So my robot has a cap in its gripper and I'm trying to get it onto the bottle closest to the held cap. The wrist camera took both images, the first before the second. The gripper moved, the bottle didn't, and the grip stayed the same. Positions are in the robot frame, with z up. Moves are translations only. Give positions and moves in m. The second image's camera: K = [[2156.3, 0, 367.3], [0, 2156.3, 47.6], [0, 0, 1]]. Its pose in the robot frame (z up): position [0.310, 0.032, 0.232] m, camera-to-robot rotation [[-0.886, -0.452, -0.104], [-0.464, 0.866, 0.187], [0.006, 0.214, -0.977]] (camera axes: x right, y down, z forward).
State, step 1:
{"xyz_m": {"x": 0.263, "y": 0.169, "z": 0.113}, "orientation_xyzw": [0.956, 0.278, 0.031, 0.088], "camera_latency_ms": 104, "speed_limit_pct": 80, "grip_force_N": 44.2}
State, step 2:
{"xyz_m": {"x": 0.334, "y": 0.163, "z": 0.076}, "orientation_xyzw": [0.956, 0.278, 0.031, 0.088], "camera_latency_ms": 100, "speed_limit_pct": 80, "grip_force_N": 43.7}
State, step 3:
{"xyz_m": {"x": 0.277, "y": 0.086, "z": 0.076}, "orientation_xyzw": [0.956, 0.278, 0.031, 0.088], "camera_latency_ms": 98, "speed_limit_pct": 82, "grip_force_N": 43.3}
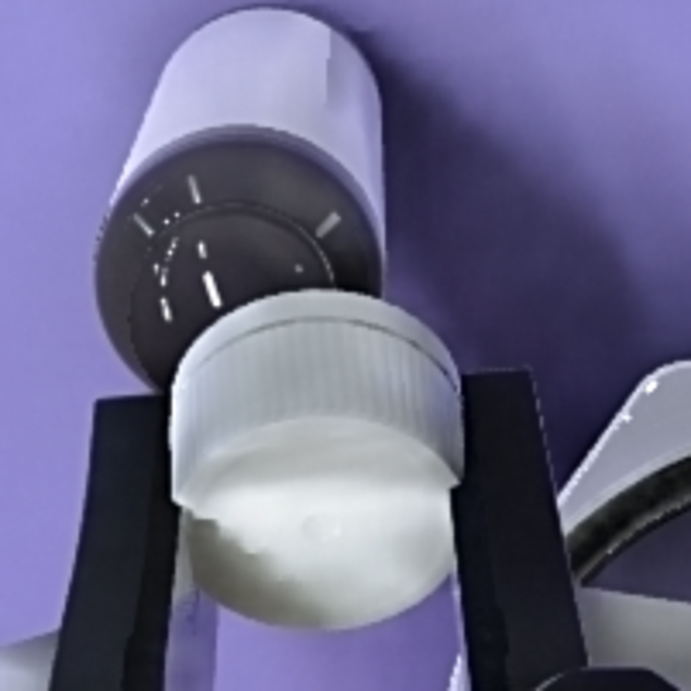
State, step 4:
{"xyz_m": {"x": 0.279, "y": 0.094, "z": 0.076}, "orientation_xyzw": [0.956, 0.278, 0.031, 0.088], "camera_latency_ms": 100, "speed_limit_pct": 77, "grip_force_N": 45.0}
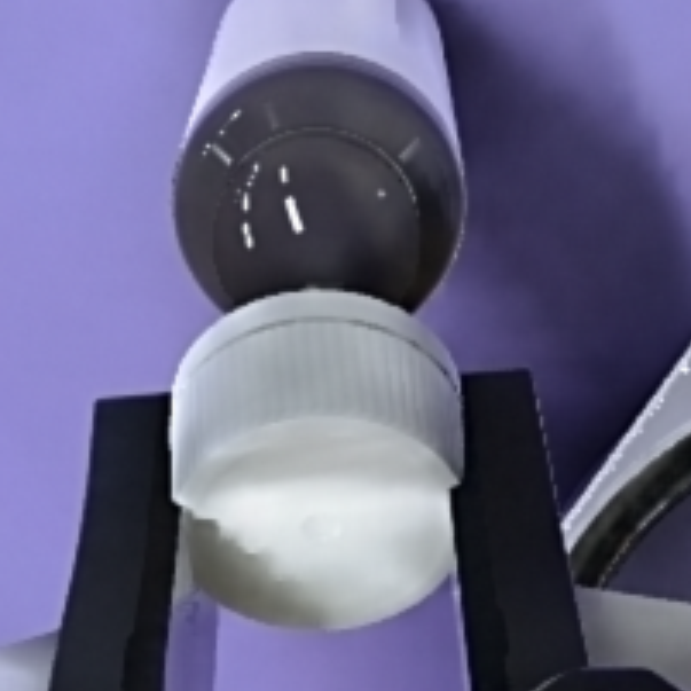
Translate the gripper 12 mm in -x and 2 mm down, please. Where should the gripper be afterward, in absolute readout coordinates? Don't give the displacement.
{"x": 0.267, "y": 0.094, "z": 0.074}

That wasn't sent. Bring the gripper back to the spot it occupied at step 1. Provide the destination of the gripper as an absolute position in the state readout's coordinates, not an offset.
{"x": 0.263, "y": 0.169, "z": 0.113}

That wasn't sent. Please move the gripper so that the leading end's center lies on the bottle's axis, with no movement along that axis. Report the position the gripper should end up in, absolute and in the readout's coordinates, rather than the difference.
{"x": 0.284, "y": 0.085, "z": 0.076}
